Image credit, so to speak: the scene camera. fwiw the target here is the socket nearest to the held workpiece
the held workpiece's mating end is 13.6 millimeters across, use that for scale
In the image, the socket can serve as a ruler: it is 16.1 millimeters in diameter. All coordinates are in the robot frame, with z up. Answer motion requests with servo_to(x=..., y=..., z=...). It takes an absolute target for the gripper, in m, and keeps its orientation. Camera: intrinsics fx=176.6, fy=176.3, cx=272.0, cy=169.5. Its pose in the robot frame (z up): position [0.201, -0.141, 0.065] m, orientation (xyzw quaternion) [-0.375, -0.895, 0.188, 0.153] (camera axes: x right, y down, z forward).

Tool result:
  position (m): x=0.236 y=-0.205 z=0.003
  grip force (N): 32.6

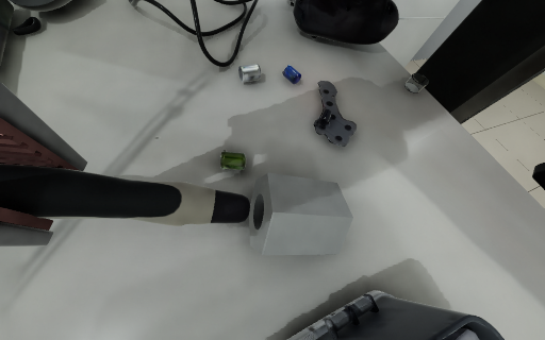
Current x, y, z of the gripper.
x=0.236 y=-0.205 z=0.003
